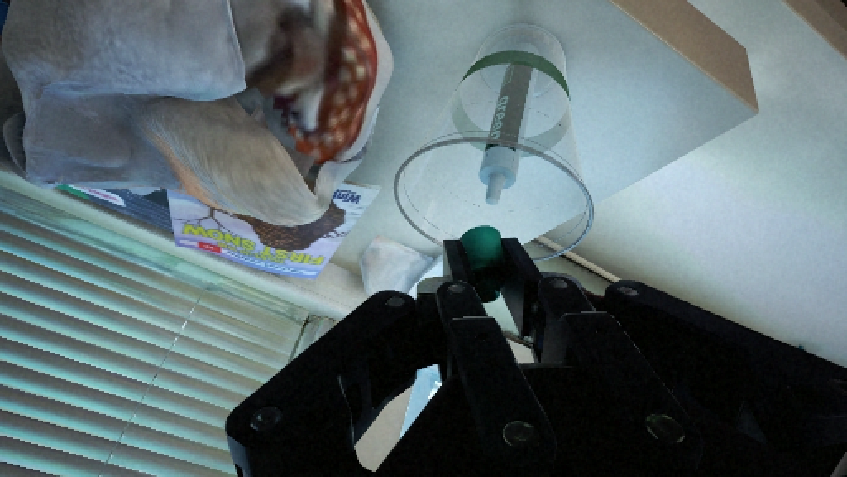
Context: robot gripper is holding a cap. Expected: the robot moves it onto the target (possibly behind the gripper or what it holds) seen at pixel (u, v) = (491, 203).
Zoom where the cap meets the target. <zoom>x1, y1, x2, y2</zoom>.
<zoom>390, 160, 560, 330</zoom>
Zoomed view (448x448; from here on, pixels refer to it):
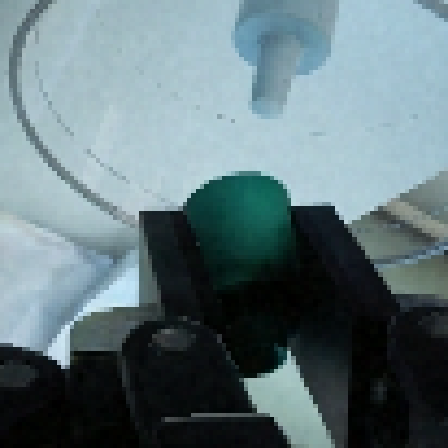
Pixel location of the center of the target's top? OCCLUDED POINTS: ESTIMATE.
(265, 114)
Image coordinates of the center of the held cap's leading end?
(234, 206)
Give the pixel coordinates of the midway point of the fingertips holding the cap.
(233, 266)
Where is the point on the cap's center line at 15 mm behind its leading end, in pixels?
(243, 286)
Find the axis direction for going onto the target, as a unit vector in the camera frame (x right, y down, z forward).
[0.25, -0.83, 0.50]
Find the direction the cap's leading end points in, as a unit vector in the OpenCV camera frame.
[-0.01, -0.78, 0.62]
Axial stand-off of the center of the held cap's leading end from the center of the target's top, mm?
25.0 mm
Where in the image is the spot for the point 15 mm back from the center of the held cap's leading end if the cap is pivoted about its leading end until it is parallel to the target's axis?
(215, 290)
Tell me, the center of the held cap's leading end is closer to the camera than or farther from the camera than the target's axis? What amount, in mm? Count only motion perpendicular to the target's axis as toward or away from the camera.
8.6 mm closer
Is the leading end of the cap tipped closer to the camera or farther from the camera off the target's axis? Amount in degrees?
8° farther
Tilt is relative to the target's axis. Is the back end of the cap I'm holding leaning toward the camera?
Yes.
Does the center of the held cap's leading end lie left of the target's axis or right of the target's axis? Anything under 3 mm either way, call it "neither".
neither
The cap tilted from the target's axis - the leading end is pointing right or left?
Left
